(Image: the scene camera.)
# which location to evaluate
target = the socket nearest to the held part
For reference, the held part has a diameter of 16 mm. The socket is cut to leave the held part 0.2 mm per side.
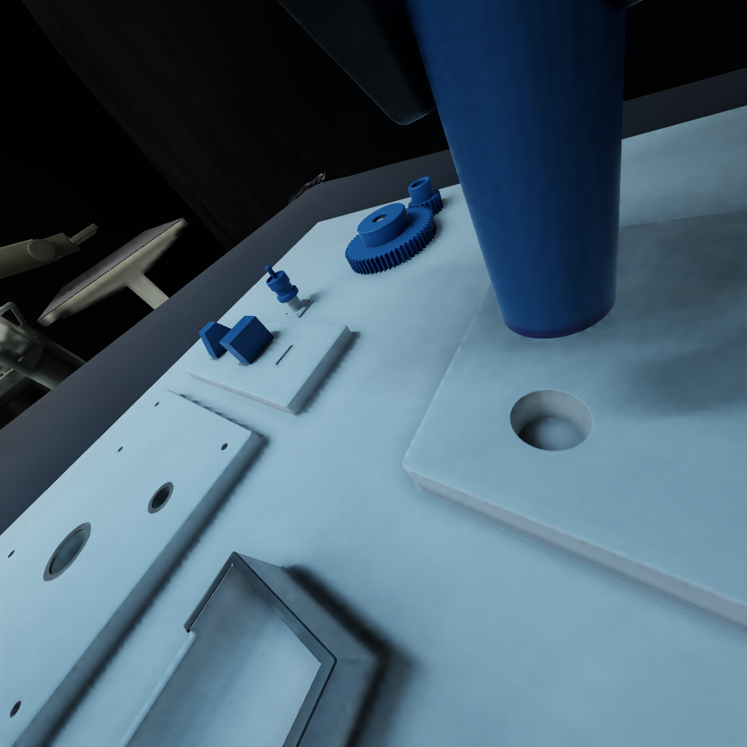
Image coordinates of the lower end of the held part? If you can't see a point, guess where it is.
(553, 303)
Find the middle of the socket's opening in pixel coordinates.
(548, 417)
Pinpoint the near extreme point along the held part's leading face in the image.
(556, 340)
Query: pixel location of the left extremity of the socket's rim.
(510, 416)
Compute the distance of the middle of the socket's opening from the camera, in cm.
8.4 cm
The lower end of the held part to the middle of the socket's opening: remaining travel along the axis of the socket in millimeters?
34.0 mm
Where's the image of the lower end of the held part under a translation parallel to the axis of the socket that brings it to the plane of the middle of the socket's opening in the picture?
(557, 415)
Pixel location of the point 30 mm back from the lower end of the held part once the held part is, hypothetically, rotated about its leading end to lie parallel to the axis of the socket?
(545, 67)
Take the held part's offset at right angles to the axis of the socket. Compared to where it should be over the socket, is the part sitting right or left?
right
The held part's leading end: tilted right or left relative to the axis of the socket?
right
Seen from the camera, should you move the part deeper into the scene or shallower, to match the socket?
Shallower
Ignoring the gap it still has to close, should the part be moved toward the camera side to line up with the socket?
Yes
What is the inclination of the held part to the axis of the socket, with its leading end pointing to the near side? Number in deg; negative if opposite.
-2
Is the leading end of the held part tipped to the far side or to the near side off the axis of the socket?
far side
